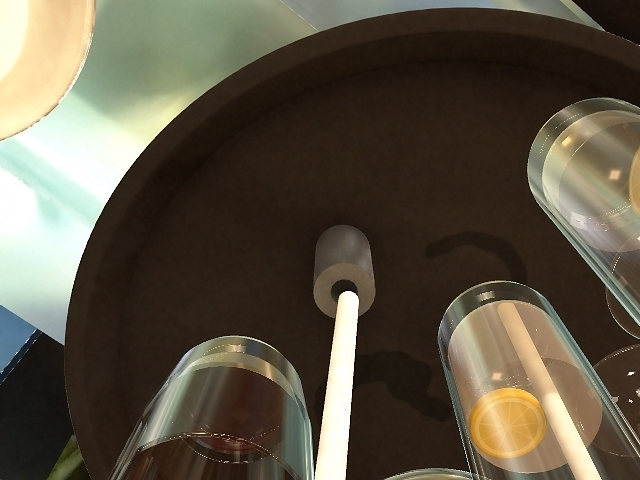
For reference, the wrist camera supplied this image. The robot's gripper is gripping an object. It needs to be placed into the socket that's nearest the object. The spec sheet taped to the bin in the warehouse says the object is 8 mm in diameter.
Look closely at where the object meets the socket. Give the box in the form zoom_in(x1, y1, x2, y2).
zoom_in(300, 240, 400, 340)
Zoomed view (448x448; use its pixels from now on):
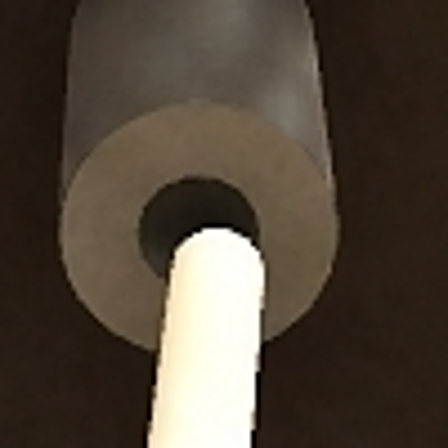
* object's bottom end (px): (217, 270)
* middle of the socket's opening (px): (198, 233)
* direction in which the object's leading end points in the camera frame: [0.08, -0.37, 0.93]
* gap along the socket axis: 8.2 mm
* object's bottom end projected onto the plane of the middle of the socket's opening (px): (215, 233)
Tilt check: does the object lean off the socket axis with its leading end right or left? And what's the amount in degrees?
right, 4°
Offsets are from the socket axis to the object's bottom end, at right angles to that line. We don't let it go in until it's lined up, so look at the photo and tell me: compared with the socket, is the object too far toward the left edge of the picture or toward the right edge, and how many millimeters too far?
Toward the right edge, 1.6 mm
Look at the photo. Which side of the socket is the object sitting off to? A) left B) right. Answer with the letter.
B
